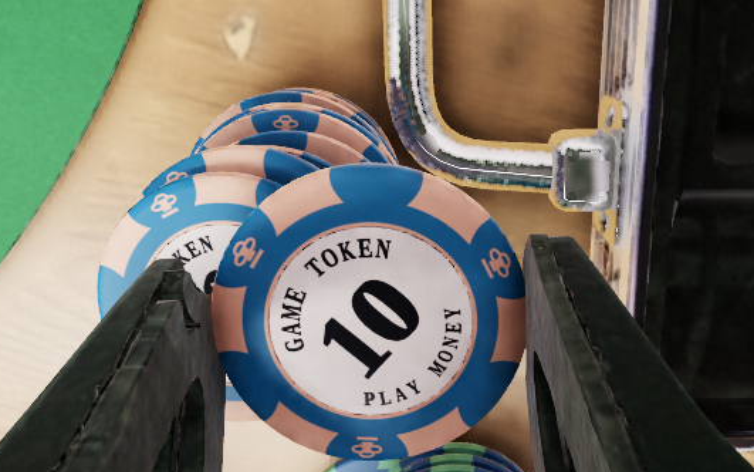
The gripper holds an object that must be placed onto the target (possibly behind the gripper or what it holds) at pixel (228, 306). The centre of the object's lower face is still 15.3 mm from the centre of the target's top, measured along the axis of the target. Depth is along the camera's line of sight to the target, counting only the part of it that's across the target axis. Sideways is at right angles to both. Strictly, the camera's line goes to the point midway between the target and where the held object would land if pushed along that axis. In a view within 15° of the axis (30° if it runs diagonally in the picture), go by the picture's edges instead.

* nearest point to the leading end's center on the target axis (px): (199, 349)
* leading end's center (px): (372, 315)
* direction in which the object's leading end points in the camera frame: [-0.04, -0.32, 0.95]
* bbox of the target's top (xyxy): [95, 175, 361, 424]
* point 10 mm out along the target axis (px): (210, 333)

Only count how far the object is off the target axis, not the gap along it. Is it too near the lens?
Yes

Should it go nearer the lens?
No

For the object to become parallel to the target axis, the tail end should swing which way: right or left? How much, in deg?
left, 2°

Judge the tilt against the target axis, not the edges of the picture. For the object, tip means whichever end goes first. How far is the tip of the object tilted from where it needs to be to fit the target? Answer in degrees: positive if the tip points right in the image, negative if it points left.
-2°
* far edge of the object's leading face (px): (312, 438)

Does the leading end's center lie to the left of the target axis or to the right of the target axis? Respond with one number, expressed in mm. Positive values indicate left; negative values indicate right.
-18
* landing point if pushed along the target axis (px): (379, 276)
